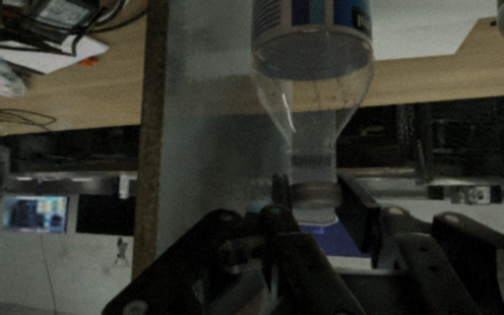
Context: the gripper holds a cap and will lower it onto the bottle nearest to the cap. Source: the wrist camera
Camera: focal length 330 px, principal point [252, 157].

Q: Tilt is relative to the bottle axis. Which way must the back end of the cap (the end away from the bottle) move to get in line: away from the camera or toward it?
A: Away from the camera
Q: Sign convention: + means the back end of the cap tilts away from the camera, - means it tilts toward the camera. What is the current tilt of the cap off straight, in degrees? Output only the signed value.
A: -9
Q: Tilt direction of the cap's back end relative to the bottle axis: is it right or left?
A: right
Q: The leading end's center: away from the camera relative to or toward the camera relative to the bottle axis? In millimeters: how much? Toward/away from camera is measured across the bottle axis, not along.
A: Can't tell exactly from this view: probably between 14.0 mm toward and 9.0 mm away. A closer look or another angle would help.
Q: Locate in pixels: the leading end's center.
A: [313, 187]
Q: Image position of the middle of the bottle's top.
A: [310, 167]
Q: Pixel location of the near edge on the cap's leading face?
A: [313, 181]
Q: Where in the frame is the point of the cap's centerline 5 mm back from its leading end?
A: [314, 197]
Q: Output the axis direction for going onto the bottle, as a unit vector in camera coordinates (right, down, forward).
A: [0.02, -0.99, 0.12]
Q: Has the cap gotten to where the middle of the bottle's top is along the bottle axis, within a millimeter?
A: no
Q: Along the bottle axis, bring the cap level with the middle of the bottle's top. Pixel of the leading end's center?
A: [313, 165]
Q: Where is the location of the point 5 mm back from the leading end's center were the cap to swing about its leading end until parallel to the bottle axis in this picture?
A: [313, 197]
